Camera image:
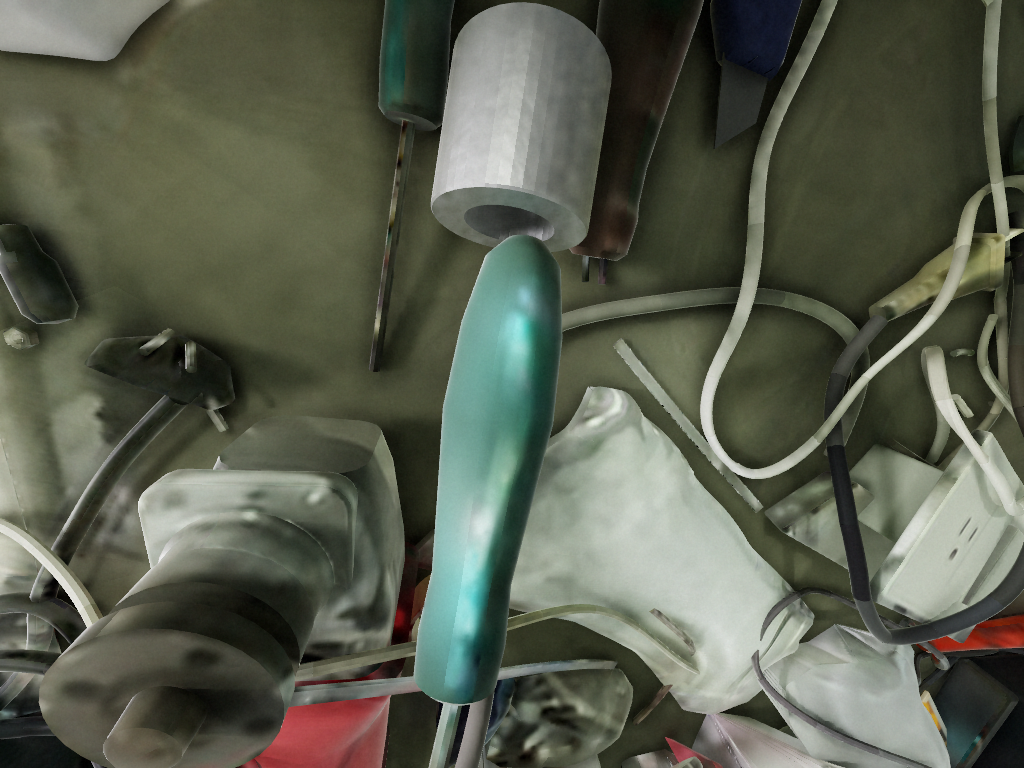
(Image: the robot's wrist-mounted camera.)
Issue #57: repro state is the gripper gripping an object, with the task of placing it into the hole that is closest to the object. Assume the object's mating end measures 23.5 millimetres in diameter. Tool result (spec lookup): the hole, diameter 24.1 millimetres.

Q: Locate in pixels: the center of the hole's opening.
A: x=509, y=225
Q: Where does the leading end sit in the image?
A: x=528, y=242
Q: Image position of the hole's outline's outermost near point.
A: x=510, y=206
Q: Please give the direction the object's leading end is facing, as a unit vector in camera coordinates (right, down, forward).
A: [0.18, -0.97, 0.16]
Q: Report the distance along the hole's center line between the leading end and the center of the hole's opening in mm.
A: 1.4 mm
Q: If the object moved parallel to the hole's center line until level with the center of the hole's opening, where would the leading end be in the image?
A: x=528, y=237
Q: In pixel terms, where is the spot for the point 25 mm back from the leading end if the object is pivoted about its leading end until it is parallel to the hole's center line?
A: x=514, y=330
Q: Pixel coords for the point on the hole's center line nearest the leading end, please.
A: x=508, y=231
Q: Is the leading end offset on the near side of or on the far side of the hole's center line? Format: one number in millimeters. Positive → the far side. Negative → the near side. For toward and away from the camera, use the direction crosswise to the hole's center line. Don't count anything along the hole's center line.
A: +6.0
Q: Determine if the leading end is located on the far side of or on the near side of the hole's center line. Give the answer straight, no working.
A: far side
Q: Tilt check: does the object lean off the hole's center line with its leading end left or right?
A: right
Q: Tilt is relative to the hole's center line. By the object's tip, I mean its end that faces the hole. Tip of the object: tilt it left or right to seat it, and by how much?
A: Left by 1.9°
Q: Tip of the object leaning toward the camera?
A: No
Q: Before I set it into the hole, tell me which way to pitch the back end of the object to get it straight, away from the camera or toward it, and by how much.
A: Away from the camera by 10.1°
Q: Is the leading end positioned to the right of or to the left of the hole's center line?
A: right
